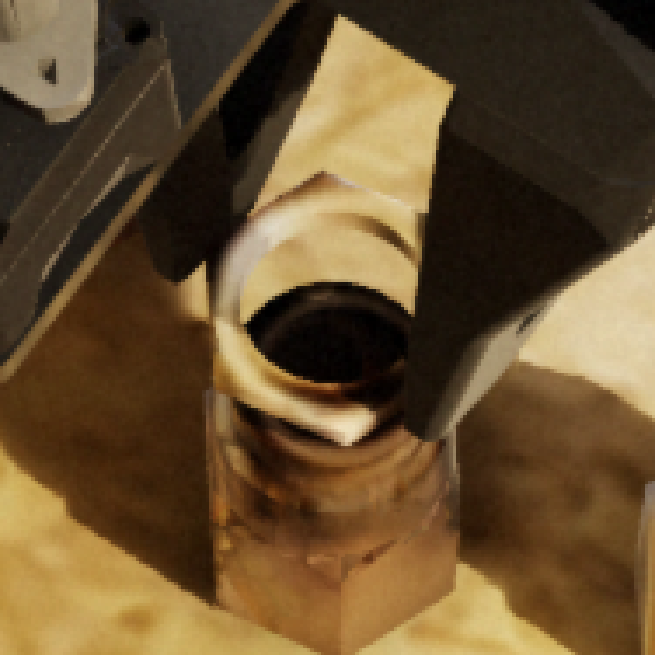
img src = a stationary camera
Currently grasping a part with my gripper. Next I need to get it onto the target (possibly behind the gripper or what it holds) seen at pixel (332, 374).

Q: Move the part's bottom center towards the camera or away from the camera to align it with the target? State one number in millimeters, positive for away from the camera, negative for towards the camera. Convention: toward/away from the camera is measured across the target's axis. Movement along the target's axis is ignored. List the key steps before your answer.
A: Bottom at (334, 313), target at (332, 374)
Gap along the axis ≈ 6.6 mm
Pushed straight on, it lands at (334, 340)
Its miss has a component of 34.1 px away from the camera
Scale that way ≈ 8.95 px/mm
Offset = 34.1 / 8.95 = 3.8 mm
=> -3.8
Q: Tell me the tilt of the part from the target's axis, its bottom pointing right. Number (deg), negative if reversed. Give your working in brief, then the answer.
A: Bottom at (334, 313)
10 mm back along its center line: (333, 272)
If it were straight, that would be at (334, 271)
The difference has a component of 1.3 px left
At about 10.09 px/mm, that's 1.3 / 10.09 = 0.1 mm
Its rear end leans asin(0.1 / 10) = 1° that way, so its bottom points right
=> +1
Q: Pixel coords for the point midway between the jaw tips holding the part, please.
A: (325, 322)
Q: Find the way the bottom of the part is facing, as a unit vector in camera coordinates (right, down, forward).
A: [-0.01, 0.41, 0.91]
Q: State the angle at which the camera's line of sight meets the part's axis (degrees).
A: 24°
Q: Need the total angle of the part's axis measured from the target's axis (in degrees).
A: 1°
